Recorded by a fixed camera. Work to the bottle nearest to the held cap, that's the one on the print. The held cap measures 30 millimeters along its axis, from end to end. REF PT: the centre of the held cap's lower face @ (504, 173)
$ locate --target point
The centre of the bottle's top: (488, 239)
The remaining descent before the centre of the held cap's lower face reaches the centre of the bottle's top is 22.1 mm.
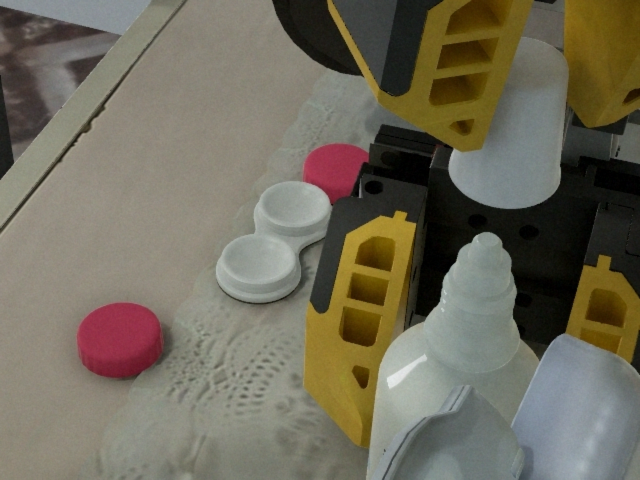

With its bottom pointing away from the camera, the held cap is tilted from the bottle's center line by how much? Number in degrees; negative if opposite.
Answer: 0.2

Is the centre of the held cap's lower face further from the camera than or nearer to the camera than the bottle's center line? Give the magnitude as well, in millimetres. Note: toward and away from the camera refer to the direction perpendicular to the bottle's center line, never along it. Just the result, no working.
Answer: nearer, 3 mm

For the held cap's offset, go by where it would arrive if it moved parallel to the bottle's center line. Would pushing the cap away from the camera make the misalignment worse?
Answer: No

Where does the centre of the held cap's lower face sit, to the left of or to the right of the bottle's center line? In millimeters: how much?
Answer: right, 1 mm

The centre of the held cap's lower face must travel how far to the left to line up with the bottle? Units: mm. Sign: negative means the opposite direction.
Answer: 1

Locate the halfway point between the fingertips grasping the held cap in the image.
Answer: (519, 120)

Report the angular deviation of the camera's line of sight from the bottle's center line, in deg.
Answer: 48.9°

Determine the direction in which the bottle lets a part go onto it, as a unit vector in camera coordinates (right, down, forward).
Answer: [-0.03, 0.74, 0.67]

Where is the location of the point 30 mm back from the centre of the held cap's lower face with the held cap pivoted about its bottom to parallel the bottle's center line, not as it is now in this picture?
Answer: (521, 61)

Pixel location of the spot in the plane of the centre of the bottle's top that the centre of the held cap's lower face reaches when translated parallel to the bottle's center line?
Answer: (492, 247)
